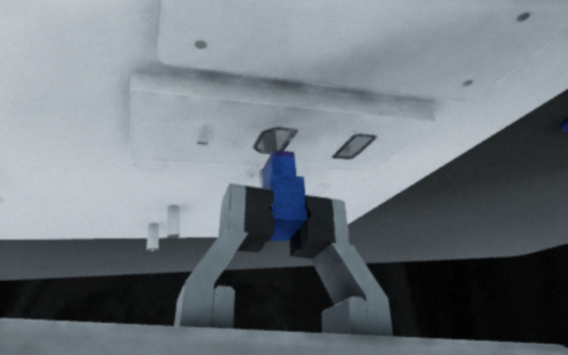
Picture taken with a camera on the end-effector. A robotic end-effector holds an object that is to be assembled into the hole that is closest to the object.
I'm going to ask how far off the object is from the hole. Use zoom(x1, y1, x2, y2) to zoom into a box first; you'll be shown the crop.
zoom(180, 70, 380, 270)
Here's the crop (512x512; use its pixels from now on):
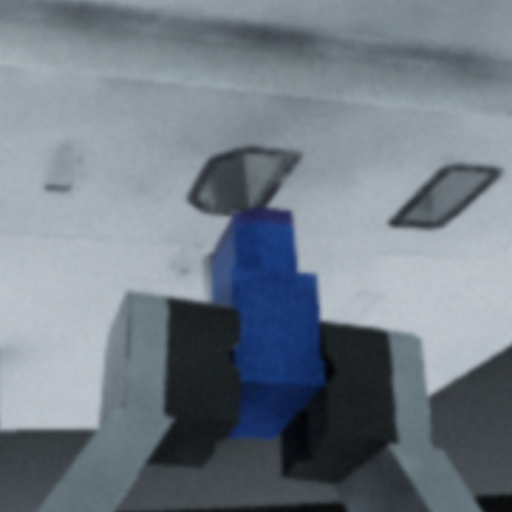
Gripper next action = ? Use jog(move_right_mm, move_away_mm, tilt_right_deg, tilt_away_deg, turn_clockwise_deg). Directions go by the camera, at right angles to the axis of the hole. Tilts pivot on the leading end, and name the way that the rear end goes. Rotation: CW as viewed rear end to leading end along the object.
jog(-0.4, 7.2, 1, 6, 0)
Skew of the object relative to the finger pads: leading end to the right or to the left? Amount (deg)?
left, 4.7°
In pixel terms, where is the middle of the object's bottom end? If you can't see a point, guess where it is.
(247, 237)
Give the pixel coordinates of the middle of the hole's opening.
(239, 182)
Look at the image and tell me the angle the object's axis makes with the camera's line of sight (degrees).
60.1°
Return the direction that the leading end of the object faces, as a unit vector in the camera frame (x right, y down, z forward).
[-0.08, -0.88, 0.46]
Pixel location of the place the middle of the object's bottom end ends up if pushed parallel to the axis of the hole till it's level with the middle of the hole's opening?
(239, 161)
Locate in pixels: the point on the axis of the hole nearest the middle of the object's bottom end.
(246, 257)
